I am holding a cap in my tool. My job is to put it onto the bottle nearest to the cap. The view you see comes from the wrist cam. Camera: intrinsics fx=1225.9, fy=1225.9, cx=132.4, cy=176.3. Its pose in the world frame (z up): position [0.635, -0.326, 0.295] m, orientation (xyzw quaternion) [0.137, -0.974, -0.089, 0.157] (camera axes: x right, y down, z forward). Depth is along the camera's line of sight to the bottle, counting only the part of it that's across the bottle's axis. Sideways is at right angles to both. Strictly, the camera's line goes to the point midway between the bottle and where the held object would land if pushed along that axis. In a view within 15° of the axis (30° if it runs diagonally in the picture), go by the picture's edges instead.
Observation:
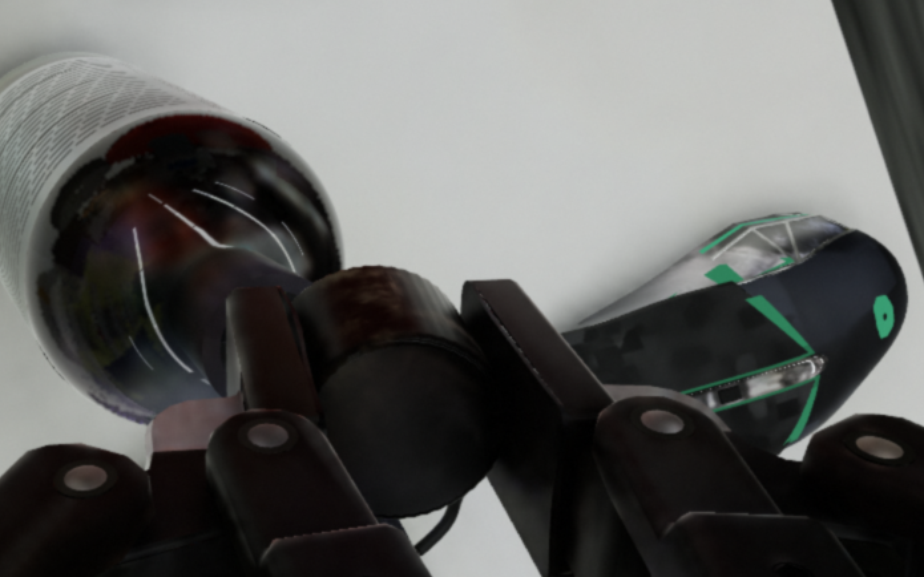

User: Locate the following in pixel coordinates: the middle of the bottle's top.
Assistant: [271, 343]

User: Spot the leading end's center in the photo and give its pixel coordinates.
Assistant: [366, 353]

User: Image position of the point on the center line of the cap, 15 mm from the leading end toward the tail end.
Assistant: [390, 411]

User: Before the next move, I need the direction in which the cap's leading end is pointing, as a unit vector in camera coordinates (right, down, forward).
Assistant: [-0.03, -0.35, 0.94]

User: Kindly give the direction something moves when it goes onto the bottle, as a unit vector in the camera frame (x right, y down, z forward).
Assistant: [-0.28, -0.22, 0.93]

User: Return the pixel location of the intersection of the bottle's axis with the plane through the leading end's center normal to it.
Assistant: [327, 393]

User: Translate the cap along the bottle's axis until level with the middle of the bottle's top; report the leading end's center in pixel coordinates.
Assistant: [306, 307]

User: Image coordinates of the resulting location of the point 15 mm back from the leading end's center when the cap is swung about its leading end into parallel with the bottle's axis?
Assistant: [421, 395]

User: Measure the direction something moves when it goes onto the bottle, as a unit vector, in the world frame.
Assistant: [0.00, 0.00, -1.00]

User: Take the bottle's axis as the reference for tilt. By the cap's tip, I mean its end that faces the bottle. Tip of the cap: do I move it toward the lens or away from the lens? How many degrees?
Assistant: Toward the lens, 6°

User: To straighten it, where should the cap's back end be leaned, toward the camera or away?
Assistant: It should be leaned away from the camera.

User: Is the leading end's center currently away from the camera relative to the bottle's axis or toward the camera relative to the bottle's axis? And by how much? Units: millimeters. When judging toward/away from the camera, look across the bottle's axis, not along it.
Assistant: 0.6 mm away

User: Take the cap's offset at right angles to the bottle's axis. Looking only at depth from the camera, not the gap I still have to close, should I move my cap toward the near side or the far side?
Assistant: Toward the near side.

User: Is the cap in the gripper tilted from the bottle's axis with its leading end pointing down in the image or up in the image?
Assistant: up

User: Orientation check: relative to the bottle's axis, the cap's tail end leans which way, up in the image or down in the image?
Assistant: down

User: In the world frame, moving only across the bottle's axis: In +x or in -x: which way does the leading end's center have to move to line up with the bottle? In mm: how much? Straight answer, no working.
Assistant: 3.6 mm +x

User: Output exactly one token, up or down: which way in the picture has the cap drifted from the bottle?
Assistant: up

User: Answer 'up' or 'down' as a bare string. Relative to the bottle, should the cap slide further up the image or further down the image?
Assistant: down

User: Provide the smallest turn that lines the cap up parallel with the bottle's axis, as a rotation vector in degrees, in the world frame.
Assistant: [12, -12, 0]

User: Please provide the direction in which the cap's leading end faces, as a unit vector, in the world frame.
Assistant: [-0.20, -0.20, -0.96]
